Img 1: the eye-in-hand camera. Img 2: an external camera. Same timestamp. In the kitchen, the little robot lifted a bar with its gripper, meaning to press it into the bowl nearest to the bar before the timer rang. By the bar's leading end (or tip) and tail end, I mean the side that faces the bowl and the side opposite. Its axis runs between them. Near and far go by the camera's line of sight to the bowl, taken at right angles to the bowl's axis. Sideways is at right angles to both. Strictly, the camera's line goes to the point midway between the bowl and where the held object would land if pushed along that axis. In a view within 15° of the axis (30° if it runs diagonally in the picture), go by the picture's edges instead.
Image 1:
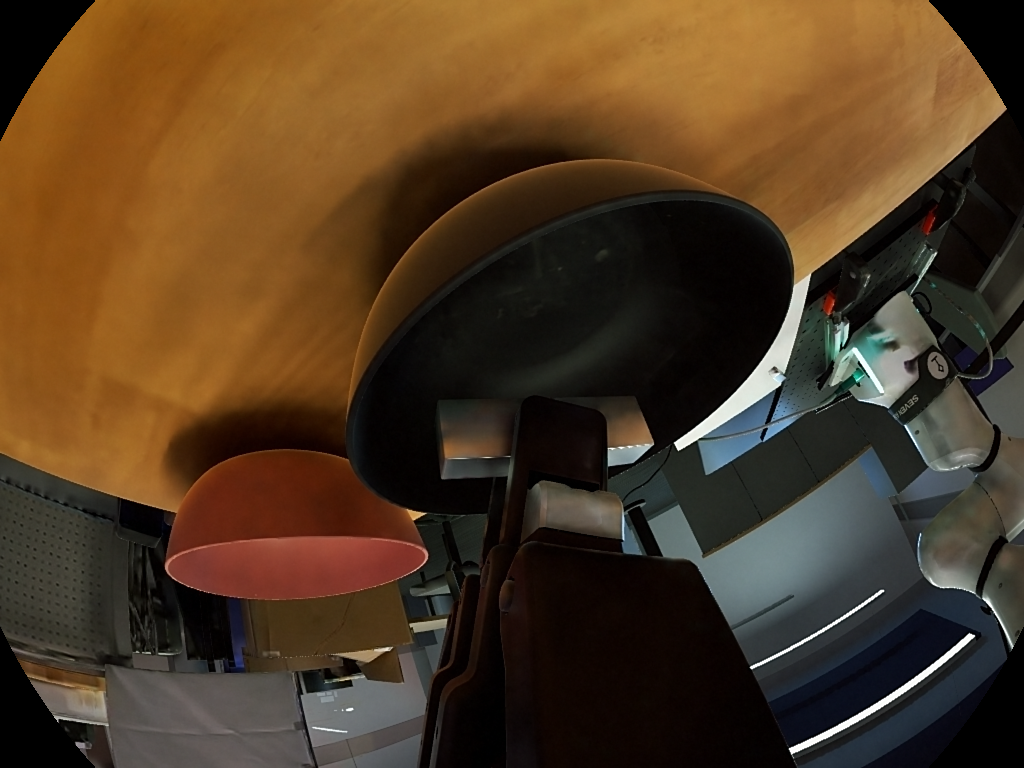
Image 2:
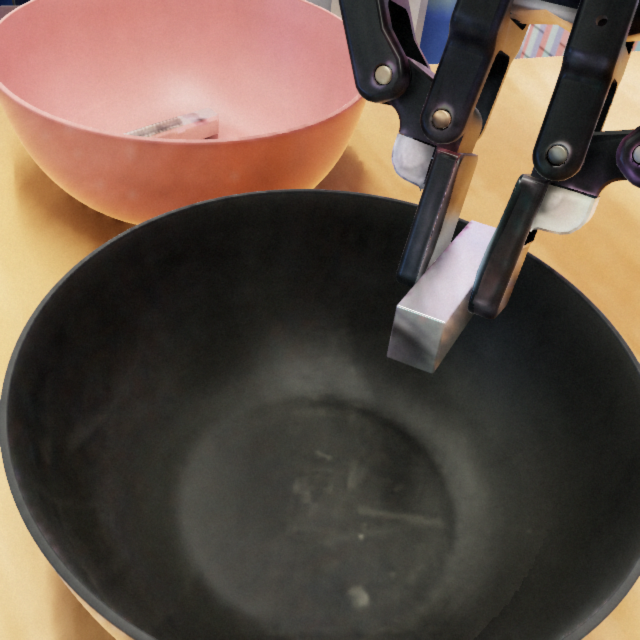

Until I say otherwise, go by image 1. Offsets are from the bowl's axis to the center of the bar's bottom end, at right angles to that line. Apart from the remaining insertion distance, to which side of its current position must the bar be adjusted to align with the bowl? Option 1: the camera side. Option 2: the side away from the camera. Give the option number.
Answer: 2
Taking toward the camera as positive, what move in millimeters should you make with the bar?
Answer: -32 mm
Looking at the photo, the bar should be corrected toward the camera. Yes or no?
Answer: No
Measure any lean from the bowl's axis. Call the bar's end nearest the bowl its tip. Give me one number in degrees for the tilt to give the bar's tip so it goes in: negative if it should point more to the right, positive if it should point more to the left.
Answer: +8°
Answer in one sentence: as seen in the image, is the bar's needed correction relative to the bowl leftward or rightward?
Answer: Its needed correction is rightward.
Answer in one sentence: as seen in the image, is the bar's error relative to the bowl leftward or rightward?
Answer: Its error is leftward.
